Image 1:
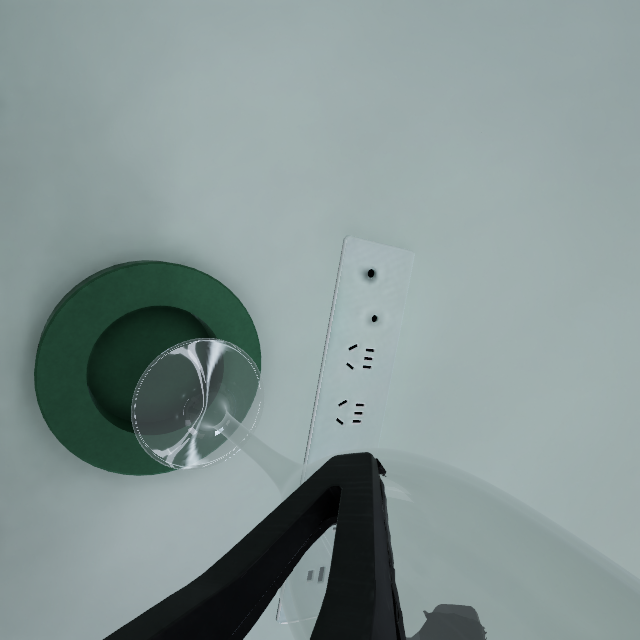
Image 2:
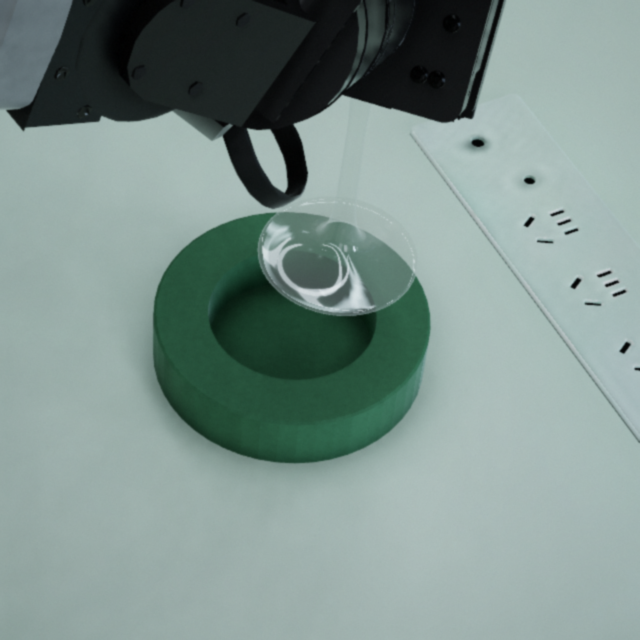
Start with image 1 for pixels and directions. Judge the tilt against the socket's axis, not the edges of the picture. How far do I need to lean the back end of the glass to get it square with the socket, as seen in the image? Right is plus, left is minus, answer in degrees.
-3°
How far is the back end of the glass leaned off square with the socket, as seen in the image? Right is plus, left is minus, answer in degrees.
3°
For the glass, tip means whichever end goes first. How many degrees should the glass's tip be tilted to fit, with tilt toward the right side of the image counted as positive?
3°
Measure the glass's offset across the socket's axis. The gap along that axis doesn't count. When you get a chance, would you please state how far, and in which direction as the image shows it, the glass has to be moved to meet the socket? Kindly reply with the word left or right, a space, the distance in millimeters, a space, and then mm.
left 14 mm
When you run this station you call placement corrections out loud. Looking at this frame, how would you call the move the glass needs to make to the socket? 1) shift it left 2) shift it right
1
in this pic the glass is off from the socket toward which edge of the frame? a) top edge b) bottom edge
b
